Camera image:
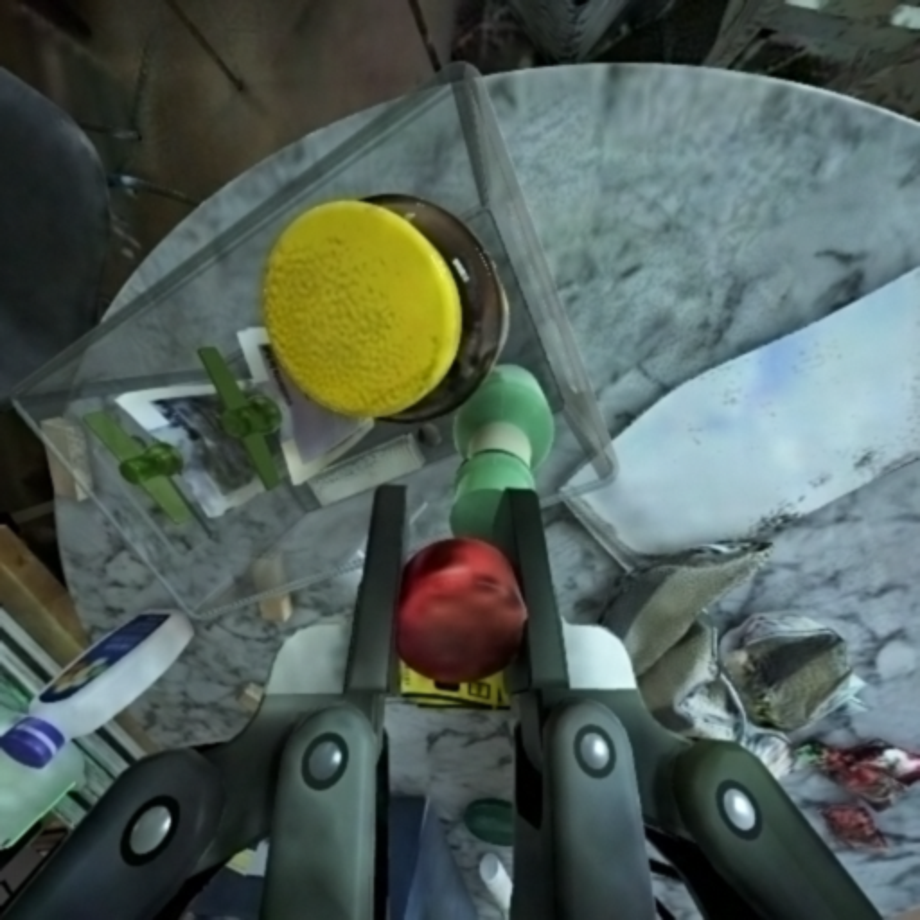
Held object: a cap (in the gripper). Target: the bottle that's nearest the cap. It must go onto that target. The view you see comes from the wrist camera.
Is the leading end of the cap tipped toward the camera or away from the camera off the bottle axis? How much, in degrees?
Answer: away, 2°
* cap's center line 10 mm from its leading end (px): (459, 624)
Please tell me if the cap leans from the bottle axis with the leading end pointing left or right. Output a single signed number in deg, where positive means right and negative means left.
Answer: -10
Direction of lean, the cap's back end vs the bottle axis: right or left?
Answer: right
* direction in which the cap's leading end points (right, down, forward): [-0.04, -0.35, 0.94]
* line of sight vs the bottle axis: 31°
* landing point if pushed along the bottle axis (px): (471, 523)
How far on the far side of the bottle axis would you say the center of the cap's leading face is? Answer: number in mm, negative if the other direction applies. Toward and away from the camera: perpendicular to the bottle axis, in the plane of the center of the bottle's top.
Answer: +0.7
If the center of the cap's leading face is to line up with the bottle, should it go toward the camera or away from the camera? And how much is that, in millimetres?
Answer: toward, 0.7 mm
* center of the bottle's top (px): (489, 524)
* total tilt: 11°
